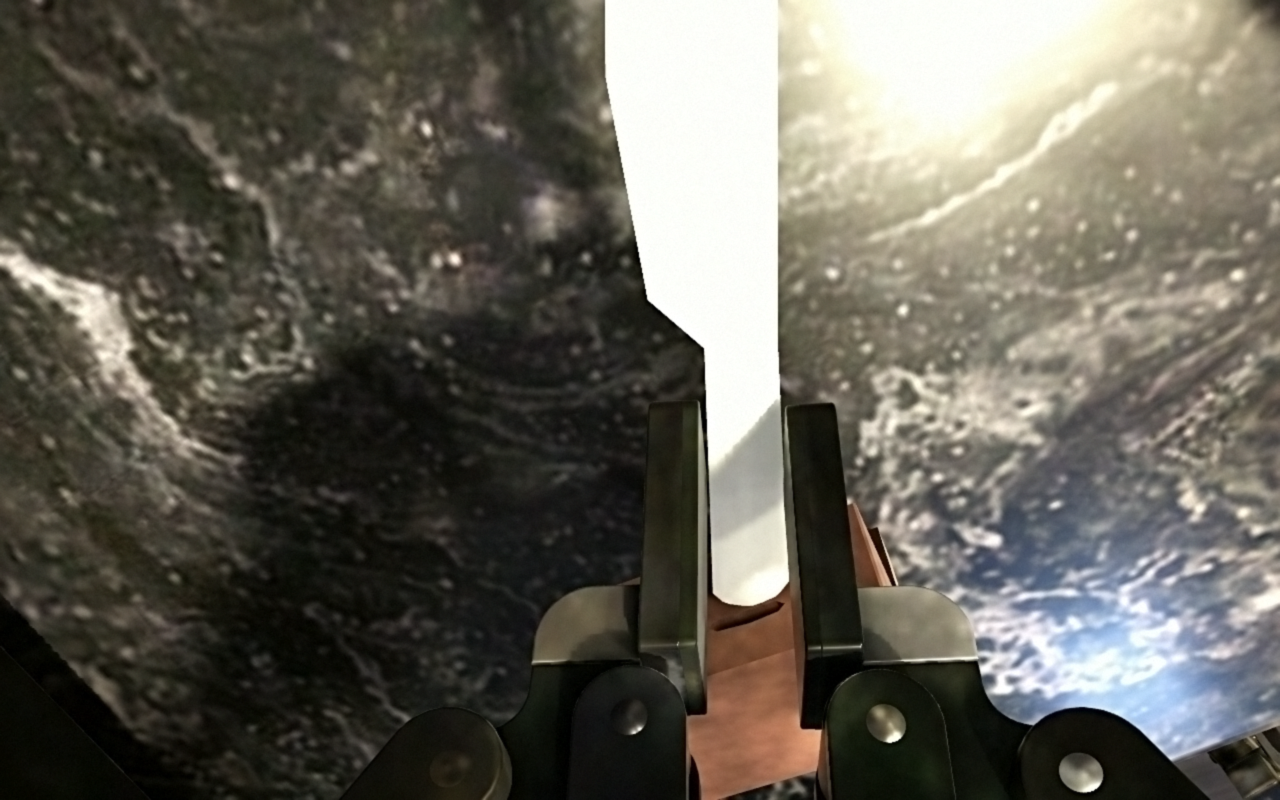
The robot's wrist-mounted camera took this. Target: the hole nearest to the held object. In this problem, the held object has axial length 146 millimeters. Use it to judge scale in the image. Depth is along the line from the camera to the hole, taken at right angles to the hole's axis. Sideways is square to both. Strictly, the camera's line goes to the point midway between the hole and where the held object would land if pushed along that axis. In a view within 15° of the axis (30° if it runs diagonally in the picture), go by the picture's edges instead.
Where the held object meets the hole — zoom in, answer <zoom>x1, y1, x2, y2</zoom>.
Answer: <zoom>570, 410, 880, 720</zoom>
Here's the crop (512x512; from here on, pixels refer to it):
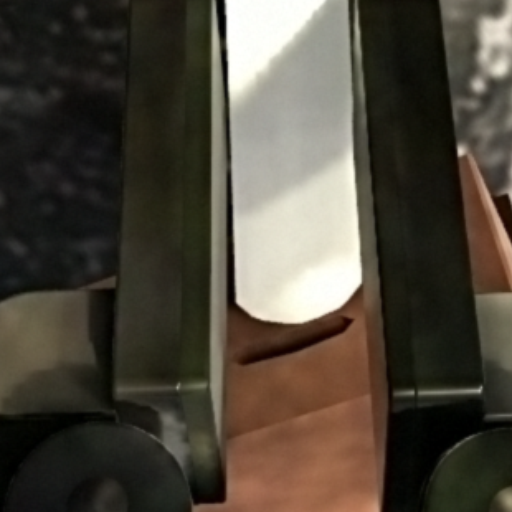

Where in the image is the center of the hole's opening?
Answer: (291, 342)

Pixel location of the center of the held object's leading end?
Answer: (302, 316)

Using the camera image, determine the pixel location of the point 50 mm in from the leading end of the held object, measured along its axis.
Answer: (275, 36)

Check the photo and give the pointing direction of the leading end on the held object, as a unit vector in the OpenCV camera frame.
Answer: [0.13, 0.61, 0.78]

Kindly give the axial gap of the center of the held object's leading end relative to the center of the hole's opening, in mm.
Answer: 0.9 mm

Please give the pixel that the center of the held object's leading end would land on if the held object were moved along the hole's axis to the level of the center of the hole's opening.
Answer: (304, 320)

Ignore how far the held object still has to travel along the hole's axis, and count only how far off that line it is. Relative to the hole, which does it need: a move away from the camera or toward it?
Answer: toward

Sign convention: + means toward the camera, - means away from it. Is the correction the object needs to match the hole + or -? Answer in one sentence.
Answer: The correction is +.

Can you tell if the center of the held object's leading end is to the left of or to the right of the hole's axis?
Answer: Right

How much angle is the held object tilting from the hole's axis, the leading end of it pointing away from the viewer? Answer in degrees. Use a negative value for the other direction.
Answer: 12

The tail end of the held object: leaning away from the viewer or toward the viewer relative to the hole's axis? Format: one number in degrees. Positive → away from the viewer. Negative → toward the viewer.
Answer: -12

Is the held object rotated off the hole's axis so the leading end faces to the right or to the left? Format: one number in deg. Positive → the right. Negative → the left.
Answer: -12

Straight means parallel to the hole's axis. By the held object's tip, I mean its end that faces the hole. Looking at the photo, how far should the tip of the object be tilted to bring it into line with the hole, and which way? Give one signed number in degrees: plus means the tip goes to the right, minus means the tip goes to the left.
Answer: 12°
